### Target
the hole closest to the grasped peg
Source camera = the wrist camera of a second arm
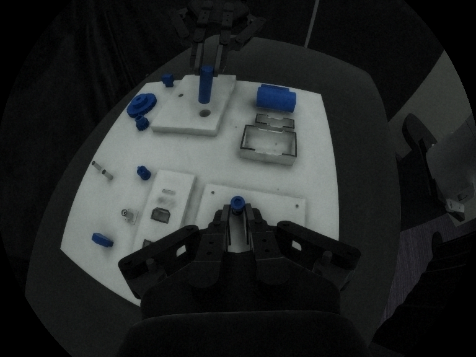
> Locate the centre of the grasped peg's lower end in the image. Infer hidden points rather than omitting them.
(204, 100)
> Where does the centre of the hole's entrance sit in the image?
(204, 113)
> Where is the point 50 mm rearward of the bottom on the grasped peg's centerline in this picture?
(207, 68)
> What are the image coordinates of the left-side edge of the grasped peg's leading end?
(198, 101)
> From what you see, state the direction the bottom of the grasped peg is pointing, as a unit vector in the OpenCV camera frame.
[-0.20, 0.43, 0.88]
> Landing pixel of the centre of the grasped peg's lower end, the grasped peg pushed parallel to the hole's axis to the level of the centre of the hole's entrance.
(206, 112)
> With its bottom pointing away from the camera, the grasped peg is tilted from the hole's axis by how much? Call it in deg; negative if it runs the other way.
+4
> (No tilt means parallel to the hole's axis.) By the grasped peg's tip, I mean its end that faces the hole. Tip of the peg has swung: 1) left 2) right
1
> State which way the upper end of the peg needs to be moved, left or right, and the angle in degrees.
Left, 12 degrees
